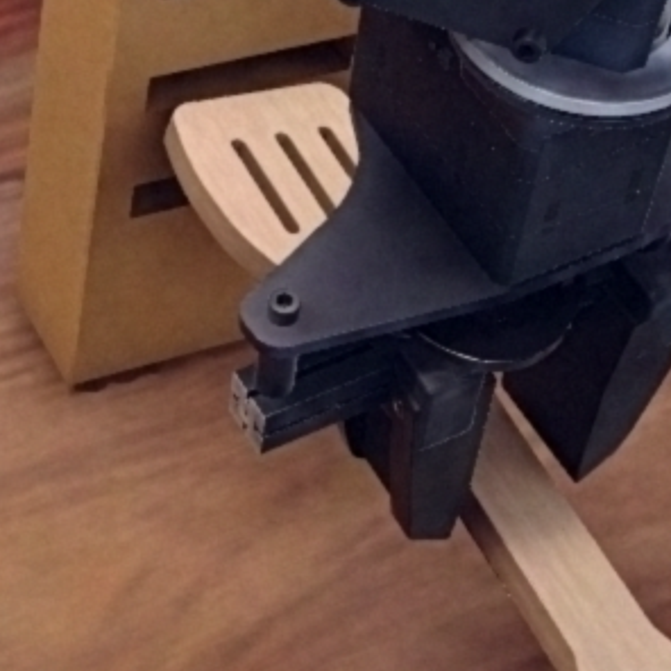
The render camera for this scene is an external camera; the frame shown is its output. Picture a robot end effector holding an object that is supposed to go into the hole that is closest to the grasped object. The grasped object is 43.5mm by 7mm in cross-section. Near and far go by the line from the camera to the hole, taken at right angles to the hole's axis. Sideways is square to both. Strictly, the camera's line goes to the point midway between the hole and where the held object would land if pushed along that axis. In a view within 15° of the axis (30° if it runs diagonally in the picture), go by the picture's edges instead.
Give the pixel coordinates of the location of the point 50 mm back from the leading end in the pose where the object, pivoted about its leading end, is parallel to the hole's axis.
[368, 273]

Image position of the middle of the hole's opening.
[252, 73]

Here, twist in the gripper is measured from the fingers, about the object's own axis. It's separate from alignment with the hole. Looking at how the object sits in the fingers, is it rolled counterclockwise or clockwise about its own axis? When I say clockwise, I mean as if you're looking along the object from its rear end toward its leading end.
clockwise

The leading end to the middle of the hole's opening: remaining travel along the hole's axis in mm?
1.1 mm

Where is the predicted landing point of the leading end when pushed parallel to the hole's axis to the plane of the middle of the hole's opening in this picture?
[242, 100]

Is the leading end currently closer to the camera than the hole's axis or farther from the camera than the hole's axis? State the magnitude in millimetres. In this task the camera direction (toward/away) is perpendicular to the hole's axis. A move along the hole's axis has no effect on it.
farther, 4.7 mm

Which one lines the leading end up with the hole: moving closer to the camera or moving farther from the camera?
closer

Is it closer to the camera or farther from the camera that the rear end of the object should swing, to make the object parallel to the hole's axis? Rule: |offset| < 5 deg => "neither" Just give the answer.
closer

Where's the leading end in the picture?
[245, 103]

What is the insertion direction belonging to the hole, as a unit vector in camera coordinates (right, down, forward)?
[-0.44, -0.66, 0.61]

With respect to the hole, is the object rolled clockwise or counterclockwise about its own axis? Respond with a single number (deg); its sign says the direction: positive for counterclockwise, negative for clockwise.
-6

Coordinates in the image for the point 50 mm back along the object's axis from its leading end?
[369, 293]
